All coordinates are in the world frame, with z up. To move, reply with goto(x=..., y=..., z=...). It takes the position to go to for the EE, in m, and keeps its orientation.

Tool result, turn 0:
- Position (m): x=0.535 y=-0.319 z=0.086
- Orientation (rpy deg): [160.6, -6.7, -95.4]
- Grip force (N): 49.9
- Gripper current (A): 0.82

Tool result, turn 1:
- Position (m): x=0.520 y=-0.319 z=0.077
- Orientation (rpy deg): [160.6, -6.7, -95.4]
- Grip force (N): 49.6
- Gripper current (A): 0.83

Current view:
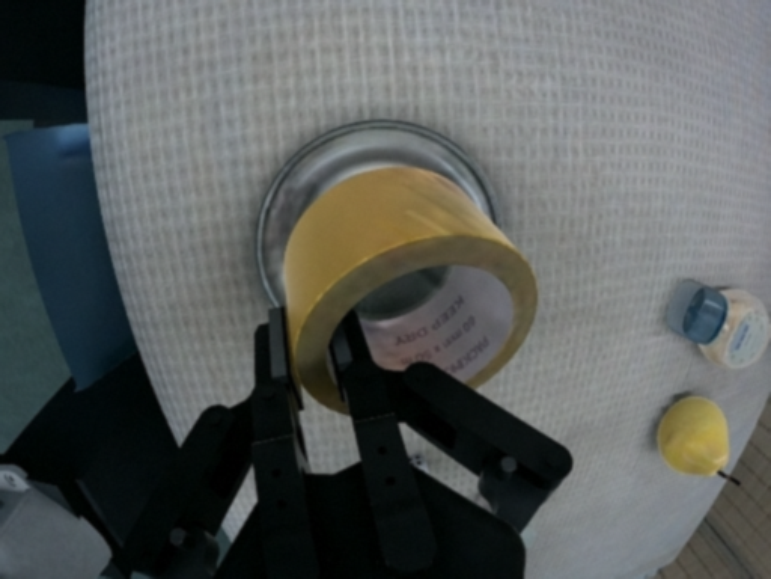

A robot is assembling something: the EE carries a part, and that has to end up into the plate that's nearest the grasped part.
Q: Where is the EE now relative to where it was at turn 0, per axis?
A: x=-0.015 y=0.000 z=-0.009
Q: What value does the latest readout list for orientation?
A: [160.6, -6.7, -95.4]
